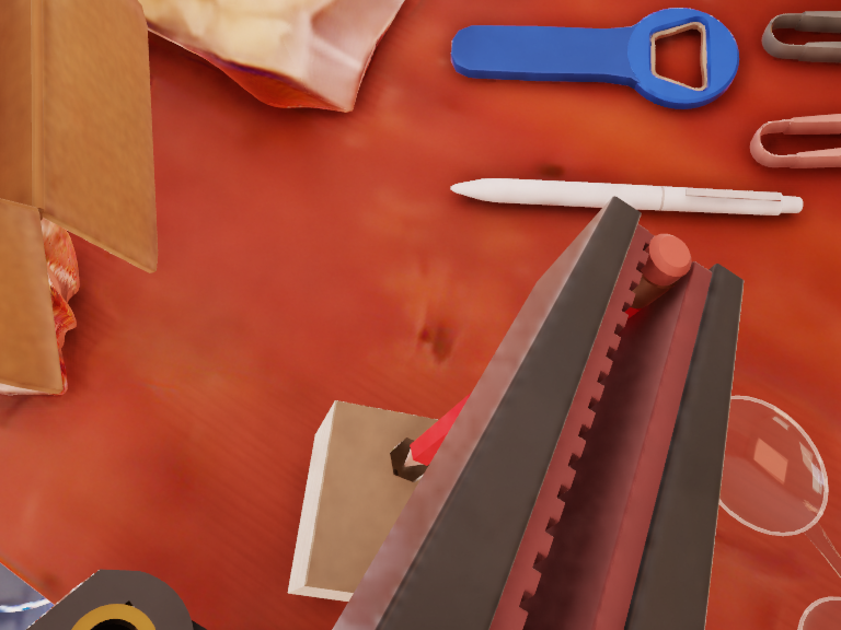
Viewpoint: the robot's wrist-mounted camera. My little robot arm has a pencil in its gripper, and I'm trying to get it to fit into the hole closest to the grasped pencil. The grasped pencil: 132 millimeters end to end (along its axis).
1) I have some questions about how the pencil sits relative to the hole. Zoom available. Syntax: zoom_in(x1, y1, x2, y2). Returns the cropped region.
zoom_in(320, 410, 450, 540)
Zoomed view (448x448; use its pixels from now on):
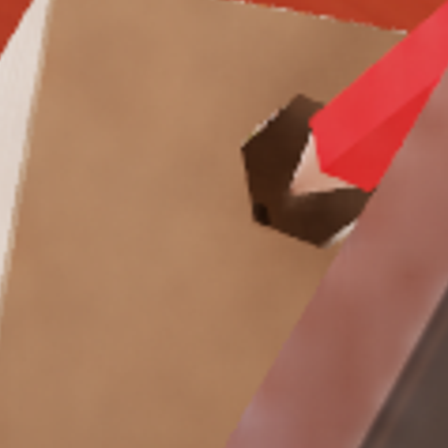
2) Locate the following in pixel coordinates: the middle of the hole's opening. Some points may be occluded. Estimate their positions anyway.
[312, 171]
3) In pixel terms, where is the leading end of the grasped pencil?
[292, 191]
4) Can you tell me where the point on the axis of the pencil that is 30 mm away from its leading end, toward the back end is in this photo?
[407, 100]
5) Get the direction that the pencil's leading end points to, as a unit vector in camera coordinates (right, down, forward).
[-0.29, 0.39, 0.87]
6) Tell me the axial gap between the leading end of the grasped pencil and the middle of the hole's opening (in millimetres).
5 mm
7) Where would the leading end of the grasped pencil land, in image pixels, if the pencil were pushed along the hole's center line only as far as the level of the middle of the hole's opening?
[279, 201]
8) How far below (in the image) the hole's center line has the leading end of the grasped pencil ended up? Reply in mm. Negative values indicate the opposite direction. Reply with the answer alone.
3
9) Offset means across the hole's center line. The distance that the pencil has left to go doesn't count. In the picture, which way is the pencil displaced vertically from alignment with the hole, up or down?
Down
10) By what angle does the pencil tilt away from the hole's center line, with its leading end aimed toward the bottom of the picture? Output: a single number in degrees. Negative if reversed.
2
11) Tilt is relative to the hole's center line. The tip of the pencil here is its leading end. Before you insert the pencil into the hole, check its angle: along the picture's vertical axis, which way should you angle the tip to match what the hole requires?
Up
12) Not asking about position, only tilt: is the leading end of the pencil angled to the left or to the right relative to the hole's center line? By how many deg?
left, 3 degrees
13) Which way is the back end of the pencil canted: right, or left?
It's canted right.
